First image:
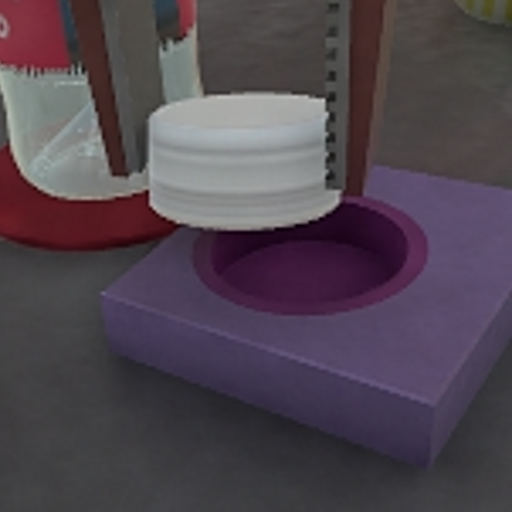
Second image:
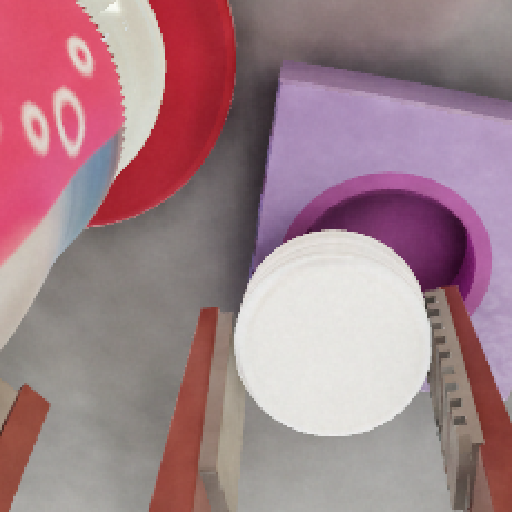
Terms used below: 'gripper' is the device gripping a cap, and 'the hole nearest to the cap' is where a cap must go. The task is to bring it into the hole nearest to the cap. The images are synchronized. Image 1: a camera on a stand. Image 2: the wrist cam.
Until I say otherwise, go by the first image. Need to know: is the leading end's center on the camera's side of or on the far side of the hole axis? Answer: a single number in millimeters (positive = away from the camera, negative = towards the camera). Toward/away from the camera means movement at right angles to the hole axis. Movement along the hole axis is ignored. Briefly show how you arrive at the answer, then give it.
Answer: The first image: leading end at (243, 200), hole at (306, 247)
The second image: leading end at (333, 316), hole at (386, 272)
Let g be the gap along the axis, d the offset away from the first image's camera, and s the offset to the right in the first image
s ≈ -12.9 mm
In the first image it looks 10.2 mm out along the axis: 0.85 g + 0.53 d + 0.02 s = 10.2
In the second image it looks 7.9 mm out along the axis: 0.53 g - 0.83 d - 0.15 s = 7.9
Solving: g = 12.0 mm, d = 0.5 mm
Answer: 0.5

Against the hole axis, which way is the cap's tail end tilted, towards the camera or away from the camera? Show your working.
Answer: If it were straight, the cap would be seen about 61° from end-on
It's seen about 73° from end-on
Its tail end leans 73 - 61 = 12° away from the camera, so its leading end points towards the camera
Answer: Away

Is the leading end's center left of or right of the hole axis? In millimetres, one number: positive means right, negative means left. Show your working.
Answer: Leading end at (243, 200), hole at (306, 247)
Gap along the axis ≈ 12.1 mm
Pushed straight in, it lands at (246, 249)
Its miss has a component of 60.1 px left
Scale that way ≈ 4.64 px/mm
Offset = 60.1 / 4.64 = 13.0 mm
Answer: -13.0
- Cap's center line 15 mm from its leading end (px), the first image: (243, 130)
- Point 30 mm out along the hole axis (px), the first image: (304, 117)
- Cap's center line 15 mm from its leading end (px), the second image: (332, 345)
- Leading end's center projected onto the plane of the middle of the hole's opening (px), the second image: (332, 287)

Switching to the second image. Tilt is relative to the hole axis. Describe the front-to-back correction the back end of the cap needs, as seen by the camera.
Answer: Leaning away from the camera

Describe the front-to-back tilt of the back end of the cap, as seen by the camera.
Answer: Leaning toward the camera
